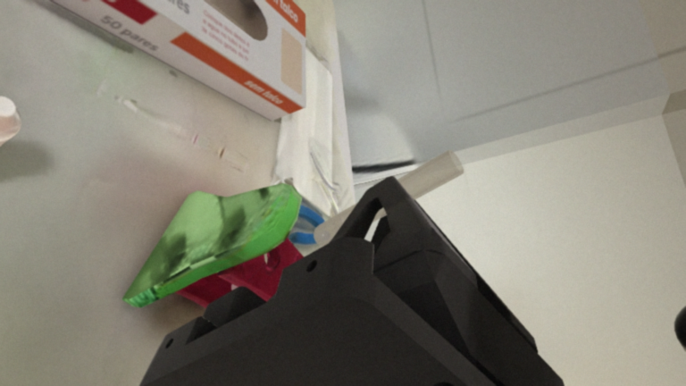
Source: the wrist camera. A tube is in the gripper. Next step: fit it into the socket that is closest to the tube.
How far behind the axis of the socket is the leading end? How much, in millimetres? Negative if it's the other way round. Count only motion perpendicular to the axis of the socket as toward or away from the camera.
-9.4
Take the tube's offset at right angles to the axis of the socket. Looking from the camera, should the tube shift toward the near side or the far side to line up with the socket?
Far side
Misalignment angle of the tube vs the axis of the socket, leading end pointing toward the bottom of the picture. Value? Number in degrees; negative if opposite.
15
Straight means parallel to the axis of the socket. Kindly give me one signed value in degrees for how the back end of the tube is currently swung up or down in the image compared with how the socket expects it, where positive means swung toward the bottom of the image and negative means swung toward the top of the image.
-15°
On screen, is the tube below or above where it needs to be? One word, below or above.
above
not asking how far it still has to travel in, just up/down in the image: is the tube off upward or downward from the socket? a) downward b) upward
b
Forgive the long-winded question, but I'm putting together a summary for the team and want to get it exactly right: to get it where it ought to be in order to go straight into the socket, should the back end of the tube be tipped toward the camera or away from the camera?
Away
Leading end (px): (316, 239)
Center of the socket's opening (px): (272, 255)
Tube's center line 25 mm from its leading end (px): (356, 217)
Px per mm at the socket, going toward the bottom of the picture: 1.8
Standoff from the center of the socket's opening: 37.0 mm
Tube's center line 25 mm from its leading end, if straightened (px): (362, 230)
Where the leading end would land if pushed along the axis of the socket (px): (259, 250)
